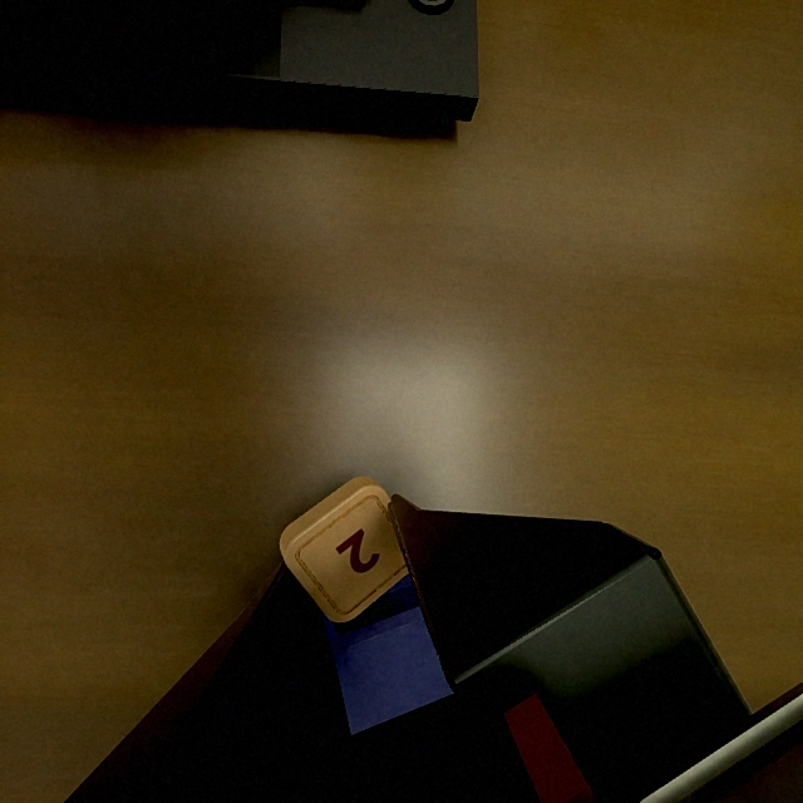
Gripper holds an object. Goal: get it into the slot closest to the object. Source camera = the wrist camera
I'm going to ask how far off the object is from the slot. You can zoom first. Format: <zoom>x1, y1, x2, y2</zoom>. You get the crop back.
<zoom>220, 440, 550, 770</zoom>
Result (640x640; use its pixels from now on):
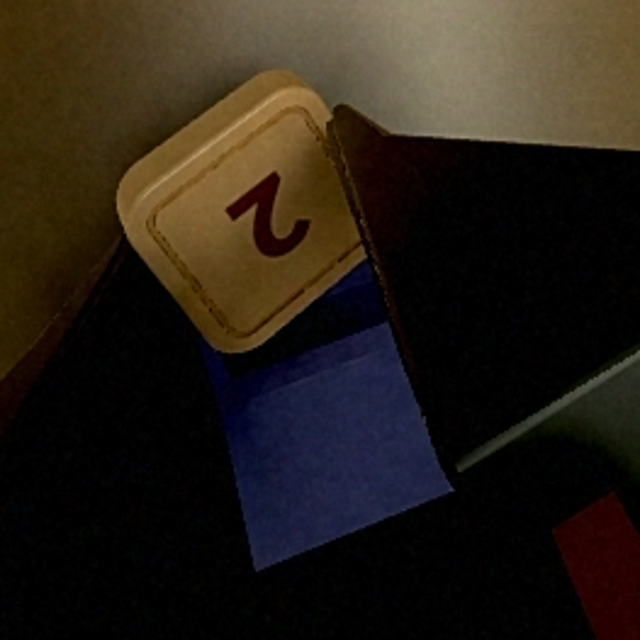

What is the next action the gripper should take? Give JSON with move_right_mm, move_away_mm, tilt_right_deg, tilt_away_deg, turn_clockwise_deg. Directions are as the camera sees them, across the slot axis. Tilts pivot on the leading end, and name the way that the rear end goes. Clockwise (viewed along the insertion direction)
{"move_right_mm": -1.4, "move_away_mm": 8.4, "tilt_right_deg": 14, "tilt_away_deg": 1, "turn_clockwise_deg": 13}

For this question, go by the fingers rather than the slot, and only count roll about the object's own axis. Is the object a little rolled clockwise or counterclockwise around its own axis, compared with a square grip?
counterclockwise
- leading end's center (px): [309, 282]
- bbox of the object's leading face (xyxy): [225, 211, 393, 363]
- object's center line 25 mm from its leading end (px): [214, 147]
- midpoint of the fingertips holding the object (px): [290, 255]
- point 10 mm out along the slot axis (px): [295, 271]
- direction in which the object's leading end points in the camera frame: [0.45, 0.82, 0.35]

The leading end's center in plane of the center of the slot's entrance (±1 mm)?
no
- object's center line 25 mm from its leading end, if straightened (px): [259, 123]
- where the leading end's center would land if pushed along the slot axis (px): [335, 362]
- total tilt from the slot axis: 14°
